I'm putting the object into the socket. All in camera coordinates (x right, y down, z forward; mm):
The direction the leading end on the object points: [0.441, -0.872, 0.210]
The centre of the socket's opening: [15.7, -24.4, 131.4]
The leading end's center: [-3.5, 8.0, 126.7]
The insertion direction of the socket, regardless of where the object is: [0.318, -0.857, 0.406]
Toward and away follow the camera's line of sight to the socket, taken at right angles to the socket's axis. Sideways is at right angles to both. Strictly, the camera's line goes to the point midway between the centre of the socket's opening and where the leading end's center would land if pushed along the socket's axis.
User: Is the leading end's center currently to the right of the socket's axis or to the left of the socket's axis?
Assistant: left

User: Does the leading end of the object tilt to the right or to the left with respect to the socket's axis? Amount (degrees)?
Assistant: 6.6° right

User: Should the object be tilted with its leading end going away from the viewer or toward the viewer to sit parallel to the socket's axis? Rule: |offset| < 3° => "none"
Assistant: away

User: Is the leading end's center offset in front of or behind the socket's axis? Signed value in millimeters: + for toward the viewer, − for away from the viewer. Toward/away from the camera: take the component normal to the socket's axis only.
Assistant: -11
